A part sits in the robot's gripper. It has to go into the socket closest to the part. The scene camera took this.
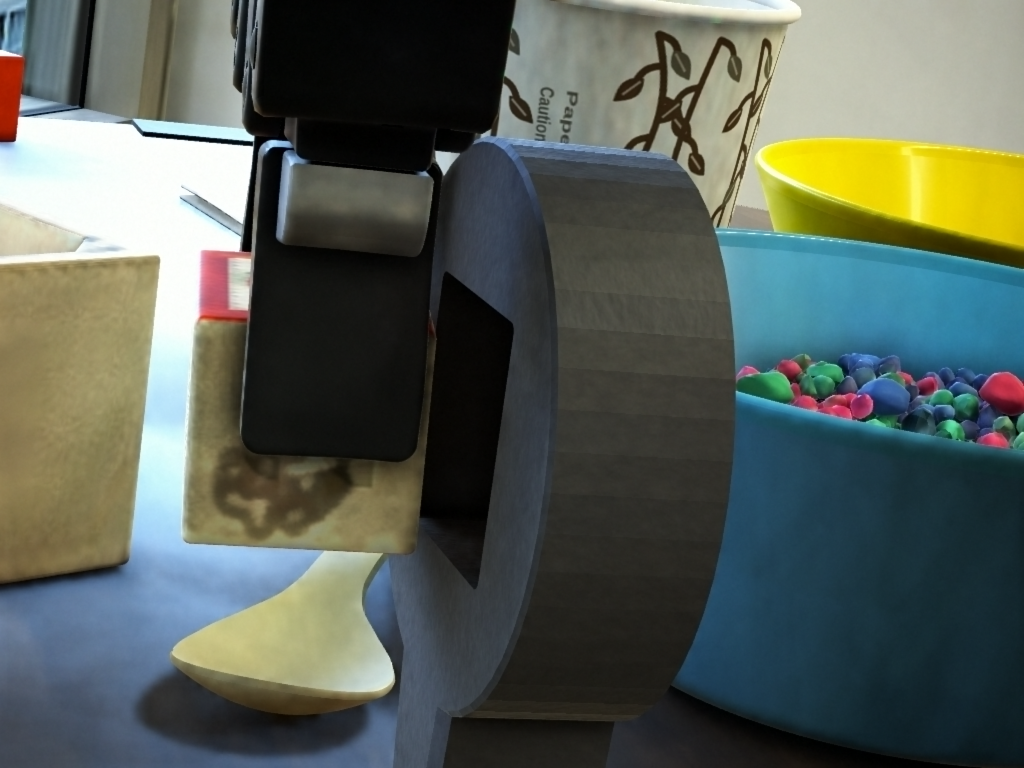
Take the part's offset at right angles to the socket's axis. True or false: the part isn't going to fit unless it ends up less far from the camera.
True

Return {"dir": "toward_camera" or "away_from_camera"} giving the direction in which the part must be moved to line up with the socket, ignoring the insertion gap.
{"dir": "toward_camera"}

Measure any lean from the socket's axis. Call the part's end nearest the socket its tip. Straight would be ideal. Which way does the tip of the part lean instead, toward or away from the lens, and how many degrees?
Toward the lens, 10°

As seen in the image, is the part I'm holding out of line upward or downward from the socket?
upward

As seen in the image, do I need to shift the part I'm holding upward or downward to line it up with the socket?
downward

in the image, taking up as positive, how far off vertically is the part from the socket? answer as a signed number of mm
+2 mm
